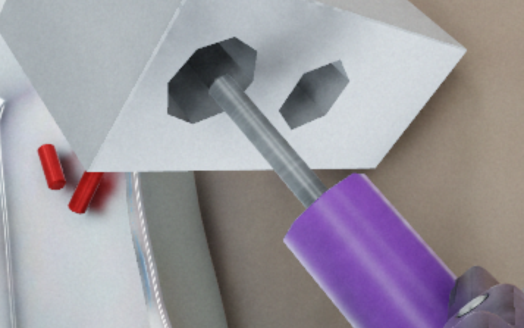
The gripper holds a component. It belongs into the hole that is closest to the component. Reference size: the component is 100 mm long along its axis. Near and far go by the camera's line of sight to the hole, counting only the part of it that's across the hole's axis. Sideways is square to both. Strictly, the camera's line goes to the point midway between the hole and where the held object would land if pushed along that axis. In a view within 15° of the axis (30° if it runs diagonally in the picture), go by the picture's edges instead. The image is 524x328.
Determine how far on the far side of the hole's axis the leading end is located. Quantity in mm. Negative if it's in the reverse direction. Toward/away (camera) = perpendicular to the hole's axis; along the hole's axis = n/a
0
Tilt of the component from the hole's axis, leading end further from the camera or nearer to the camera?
nearer
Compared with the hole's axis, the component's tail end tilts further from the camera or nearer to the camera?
further
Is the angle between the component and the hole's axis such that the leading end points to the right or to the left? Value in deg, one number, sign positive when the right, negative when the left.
0
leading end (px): (217, 82)
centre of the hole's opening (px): (213, 82)
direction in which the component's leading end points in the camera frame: [-0.63, -0.72, 0.29]
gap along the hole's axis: 1 mm
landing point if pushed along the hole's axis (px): (215, 78)
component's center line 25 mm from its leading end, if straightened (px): (283, 158)
